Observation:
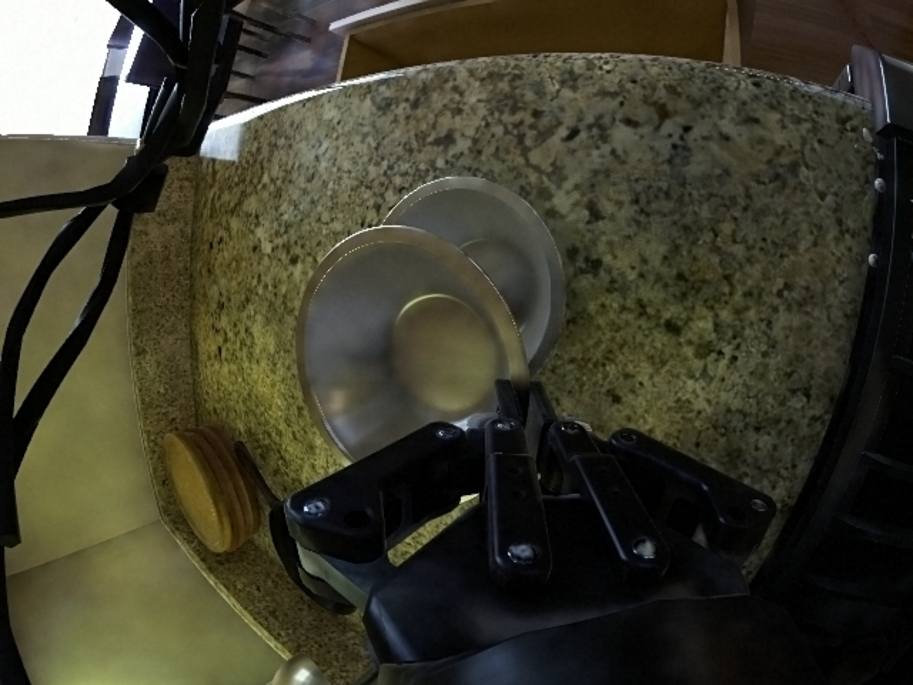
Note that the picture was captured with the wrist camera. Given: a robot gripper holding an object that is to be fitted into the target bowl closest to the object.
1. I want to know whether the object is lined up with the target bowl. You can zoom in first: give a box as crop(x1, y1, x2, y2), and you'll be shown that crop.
crop(170, 0, 730, 560)
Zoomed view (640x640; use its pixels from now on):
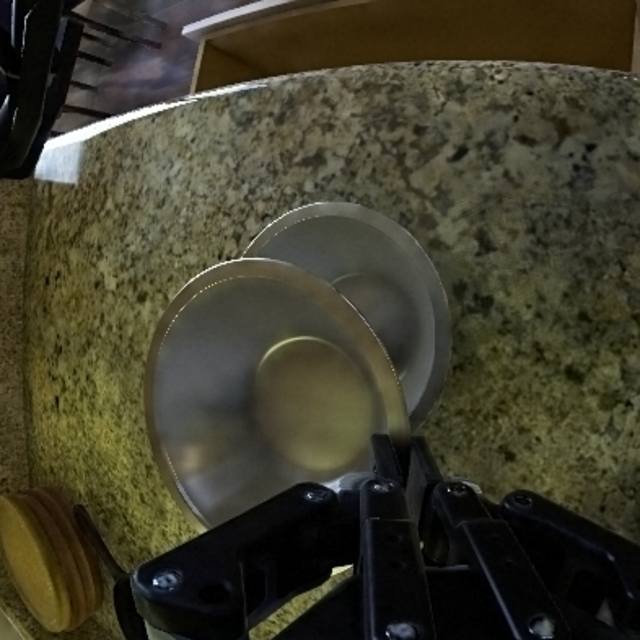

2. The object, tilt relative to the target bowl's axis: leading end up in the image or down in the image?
Up

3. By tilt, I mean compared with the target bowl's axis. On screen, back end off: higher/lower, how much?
Lower, 2°
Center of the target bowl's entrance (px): (319, 335)
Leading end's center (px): (310, 407)
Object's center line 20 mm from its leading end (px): (287, 416)
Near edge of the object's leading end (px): (377, 397)
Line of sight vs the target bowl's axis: 32 degrees
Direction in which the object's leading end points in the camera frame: [0.50, -0.17, 0.85]
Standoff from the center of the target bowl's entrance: 17 mm
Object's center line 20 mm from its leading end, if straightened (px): (286, 415)
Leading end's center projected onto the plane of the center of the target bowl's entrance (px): (327, 402)
